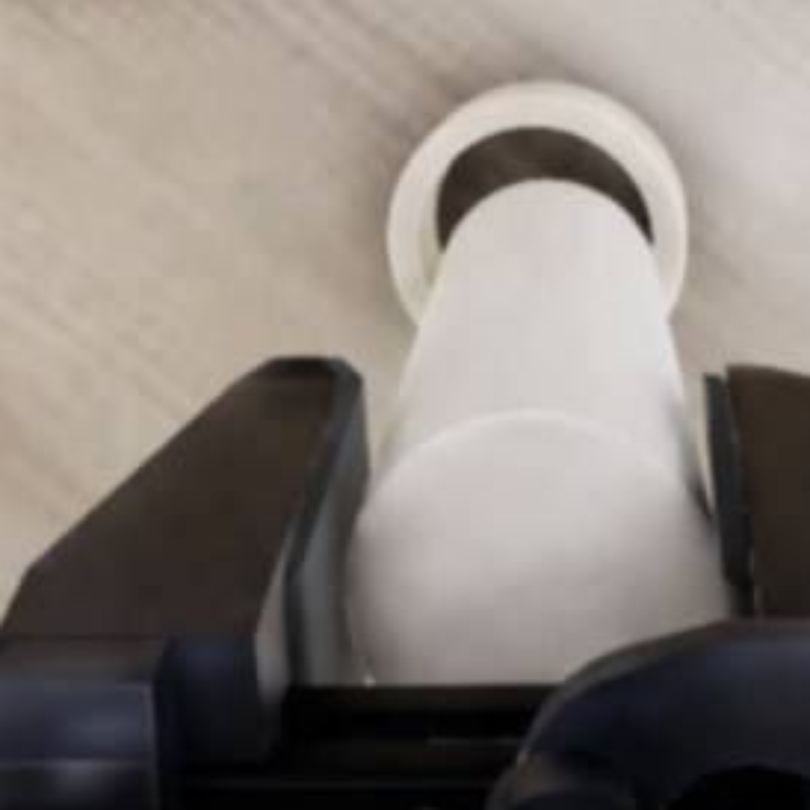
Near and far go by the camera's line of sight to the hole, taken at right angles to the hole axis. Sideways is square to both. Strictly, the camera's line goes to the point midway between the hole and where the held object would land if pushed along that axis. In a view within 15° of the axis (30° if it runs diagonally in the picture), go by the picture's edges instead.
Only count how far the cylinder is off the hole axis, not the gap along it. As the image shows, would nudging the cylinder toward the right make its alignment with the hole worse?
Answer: Yes
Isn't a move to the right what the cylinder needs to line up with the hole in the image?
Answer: No
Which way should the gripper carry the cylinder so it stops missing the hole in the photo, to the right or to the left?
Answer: It should carry it to the left.
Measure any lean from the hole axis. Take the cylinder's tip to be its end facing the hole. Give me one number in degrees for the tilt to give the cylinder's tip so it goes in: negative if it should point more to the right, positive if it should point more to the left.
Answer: -4°
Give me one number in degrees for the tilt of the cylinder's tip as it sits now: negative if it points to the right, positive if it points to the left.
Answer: +4°
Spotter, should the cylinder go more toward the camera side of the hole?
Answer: Yes
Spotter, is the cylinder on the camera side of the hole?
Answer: No
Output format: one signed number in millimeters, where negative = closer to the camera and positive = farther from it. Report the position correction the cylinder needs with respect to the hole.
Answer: -3.8
